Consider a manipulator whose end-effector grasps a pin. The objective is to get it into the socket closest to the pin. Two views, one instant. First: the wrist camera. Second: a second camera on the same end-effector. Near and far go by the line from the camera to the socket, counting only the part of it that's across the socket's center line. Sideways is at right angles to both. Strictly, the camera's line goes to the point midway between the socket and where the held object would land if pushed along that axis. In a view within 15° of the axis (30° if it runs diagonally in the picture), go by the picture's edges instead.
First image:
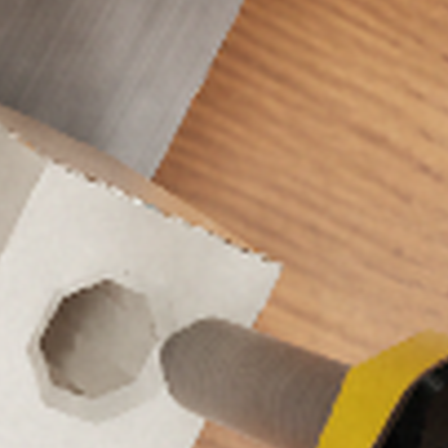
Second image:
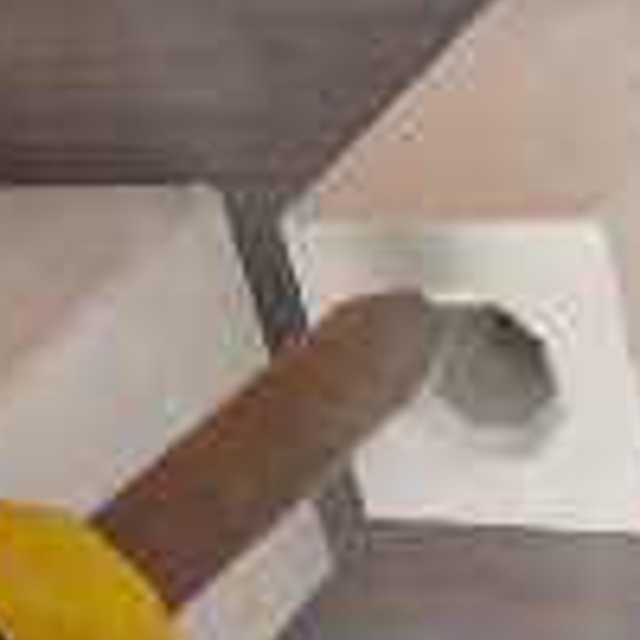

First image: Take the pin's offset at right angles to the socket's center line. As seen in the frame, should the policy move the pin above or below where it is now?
Above
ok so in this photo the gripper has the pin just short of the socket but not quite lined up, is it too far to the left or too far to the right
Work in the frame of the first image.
too far to the right
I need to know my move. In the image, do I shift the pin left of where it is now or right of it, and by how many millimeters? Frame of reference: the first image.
Left of it, 5.9 mm
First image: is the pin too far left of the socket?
no
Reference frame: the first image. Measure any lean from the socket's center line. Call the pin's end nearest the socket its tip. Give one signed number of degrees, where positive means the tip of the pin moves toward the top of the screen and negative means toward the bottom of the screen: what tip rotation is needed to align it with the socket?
7
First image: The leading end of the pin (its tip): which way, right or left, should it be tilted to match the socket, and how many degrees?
Right, 4°
